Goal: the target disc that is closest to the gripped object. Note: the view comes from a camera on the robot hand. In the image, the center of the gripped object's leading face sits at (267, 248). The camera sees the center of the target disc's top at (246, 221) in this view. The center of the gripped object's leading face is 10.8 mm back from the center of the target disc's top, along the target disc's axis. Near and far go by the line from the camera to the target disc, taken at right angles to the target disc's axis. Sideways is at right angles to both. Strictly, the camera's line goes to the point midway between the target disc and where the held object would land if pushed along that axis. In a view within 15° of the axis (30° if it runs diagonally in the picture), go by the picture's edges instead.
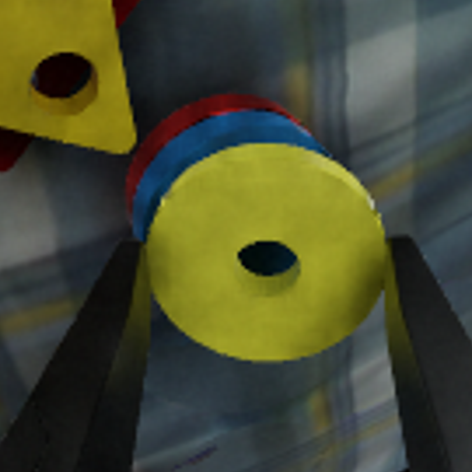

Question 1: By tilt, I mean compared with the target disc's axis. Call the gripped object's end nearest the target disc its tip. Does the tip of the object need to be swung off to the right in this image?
No.
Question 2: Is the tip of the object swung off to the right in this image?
Yes.
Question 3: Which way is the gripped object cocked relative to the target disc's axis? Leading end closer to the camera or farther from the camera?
Farther
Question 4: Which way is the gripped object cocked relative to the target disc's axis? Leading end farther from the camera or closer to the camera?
Farther
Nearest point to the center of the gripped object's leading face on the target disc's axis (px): (268, 251)
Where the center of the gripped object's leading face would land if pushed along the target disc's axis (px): (245, 219)
